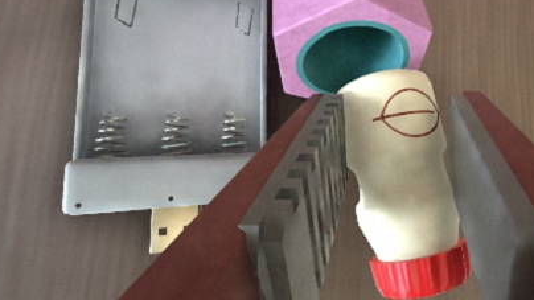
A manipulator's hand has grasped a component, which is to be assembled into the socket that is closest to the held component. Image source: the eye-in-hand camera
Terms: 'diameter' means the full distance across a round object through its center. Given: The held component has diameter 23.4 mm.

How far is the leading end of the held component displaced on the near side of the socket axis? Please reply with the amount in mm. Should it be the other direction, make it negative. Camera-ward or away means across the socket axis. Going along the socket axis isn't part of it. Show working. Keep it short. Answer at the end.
Leading end at (381, 85), socket at (354, 64)
Gap along the axis ≈ 4.9 mm
Pushed straight in, it lands at (377, 69)
Its miss has a component of 9.2 px to the far side
Scale that way ≈ 2.59 px/mm
Offset = 9.2 / 2.59 = 3.6 mm
Answer: -3.6

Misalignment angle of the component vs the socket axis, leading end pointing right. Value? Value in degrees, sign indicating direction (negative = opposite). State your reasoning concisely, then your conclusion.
Leading end at (381, 85)
30 mm back along its center line: (409, 211)
If it were straight, that would be at (408, 208)
The difference has a component of 2.3 px right
At about 4.83 px/mm, that's 2.3 / 4.83 = 0.5 mm
Its rear end leans asin(0.5 / 30) = 1° that way, so its leading end points left
Answer: -1

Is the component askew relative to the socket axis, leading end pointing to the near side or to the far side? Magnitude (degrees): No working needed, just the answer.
Near side, 17°
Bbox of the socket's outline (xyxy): [302, 26, 403, 94]
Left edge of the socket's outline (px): (303, 74)
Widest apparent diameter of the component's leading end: 93 px
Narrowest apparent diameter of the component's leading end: 30 px
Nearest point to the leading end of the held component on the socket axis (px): (357, 80)
